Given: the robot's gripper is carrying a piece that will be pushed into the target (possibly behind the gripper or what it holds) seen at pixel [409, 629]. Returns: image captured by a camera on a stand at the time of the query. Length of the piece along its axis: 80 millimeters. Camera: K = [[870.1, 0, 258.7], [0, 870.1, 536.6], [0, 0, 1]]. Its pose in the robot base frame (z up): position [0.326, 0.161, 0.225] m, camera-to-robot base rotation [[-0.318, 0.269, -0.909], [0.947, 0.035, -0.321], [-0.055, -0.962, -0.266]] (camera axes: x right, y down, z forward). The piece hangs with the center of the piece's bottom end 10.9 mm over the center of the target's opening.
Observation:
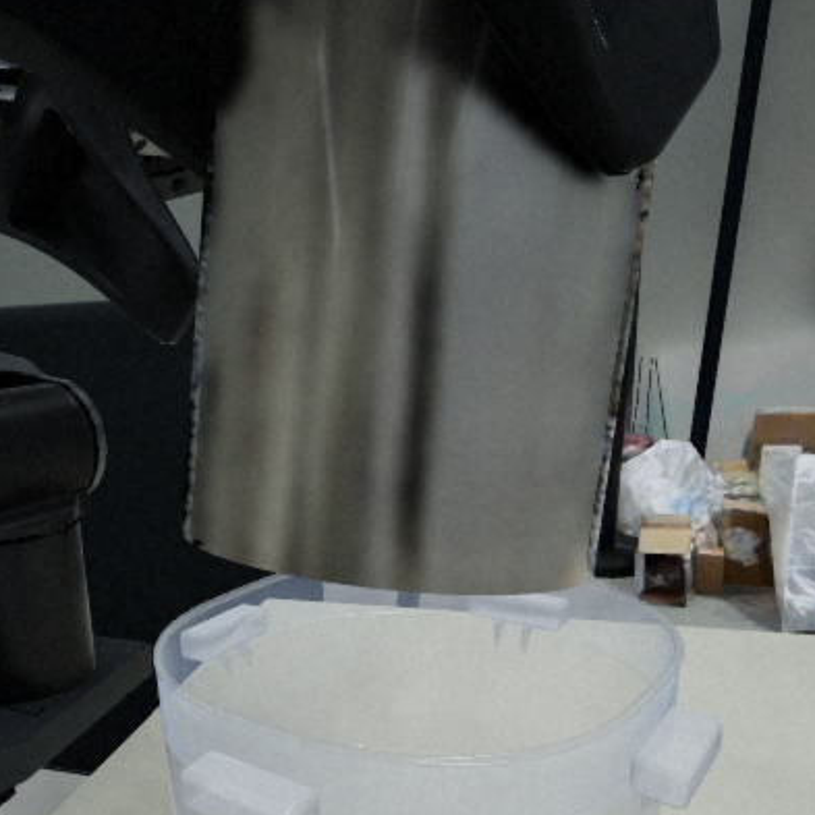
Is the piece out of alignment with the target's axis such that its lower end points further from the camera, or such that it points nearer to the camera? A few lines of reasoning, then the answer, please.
If it were straight, the piece would be seen about 74° from end-on
It's seen about 80° from end-on
Its upper end leans 80 - 74 = 6° further from the camera, so its lower end points nearer to the camera
Answer: Nearer
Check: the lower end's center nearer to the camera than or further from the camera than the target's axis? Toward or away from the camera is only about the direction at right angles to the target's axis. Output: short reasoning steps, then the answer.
Lower end at [381, 542], target at [409, 629]
Gap along the axis ≈ 10.9 mm
Pushed straight in, it lands at [382, 601]
Its miss has a component of 27.1 px further from the camera
Scale that way ≈ 2.11 px/mm
Offset = 27.1 / 2.11 = 12.8 mm
Answer: Further
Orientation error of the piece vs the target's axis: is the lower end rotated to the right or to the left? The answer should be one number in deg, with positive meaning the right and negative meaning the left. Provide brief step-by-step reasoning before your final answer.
Lower end at [381, 542]
50 mm back along its center line: [413, 241]
If it were straight, that would be at [375, 238]
The difference has a component of 38.0 px to the right
At about 6.33 px/mm, that's 38.0 / 6.33 = 6.0 mm
Its upper end leans asin(6.0 / 50) = 7° that way, so its lower end points to the left
Answer: -7
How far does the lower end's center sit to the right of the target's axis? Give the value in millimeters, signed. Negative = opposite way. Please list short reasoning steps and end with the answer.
Lower end at [381, 542], target at [409, 629]
Gap along the axis ≈ 10.9 mm
Pushed straight in, it lands at [382, 601]
Its miss has a component of 26.7 px to the left
Scale that way ≈ 5.98 px/mm
Offset = 26.7 / 5.98 = 4.5 mm
Answer: -4.5
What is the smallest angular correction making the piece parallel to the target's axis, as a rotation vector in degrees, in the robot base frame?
[6, 7, 0]
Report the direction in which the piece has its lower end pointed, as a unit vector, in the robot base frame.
[0.12, -0.10, -0.99]
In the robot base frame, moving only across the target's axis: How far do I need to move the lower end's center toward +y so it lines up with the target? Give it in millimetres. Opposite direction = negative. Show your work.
Move to the right ≈ 4.5 mm, along [-0.18, 0.98, 0.00]
Move further from the camera ≈ -12.9 mm, along [-0.98, -0.18, 0.00]
y: 4.5 × 0.98 + -12.9 × -0.18 = 6.7 mm
Answer: 6.7
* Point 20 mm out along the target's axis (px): [408, 509]
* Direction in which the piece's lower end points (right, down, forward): [-0.08, 0.98, 0.19]
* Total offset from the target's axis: 13.6 mm
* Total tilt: 9°
